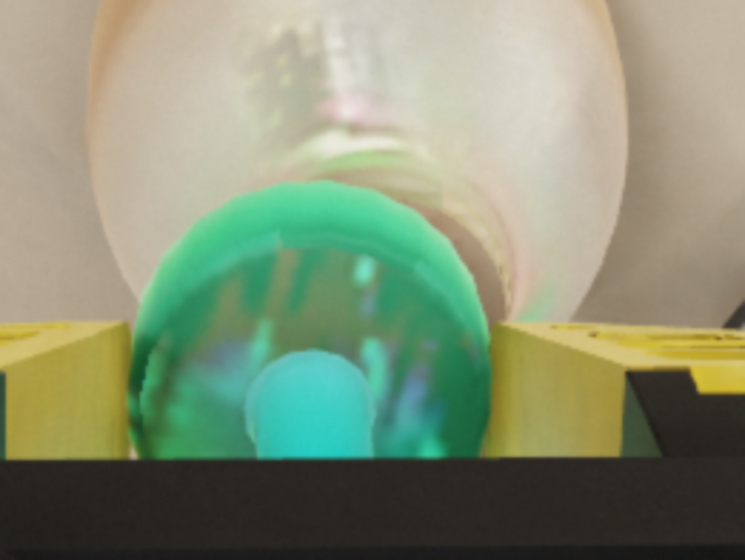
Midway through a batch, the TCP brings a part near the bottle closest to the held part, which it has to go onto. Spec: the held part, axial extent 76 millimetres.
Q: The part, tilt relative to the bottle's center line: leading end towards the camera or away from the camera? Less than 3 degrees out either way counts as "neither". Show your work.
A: Leading end at (310, 345)
10 mm back along its center line: (310, 395)
If it were straight, that would be at (313, 395)
The difference has a component of 0.4 px towards the camera
At about 10.87 px/mm, that's 0.4 / 10.87 = 0.0 mm
Its tail end leans asin(0.0 / 10) = 0° that way
Answer: neither
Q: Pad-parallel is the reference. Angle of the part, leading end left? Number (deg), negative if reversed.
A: 0
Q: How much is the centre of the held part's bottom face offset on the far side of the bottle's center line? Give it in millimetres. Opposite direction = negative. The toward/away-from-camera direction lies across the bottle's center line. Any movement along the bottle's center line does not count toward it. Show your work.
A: Leading end at (310, 345), bottle at (381, 318)
Gap along the axis ≈ 10.7 mm
Pushed straight on, it lands at (307, 297)
Its miss has a component of 28.8 px towards the camera
Scale that way ≈ 9.83 px/mm
Offset = 28.8 / 9.83 = 2.9 mm
Answer: -2.9
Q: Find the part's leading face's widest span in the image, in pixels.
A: 356 px
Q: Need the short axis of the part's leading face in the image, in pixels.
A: 330 px
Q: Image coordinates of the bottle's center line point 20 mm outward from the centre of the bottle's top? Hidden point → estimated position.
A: (394, 413)
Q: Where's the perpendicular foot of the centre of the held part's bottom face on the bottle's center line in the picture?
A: (387, 367)
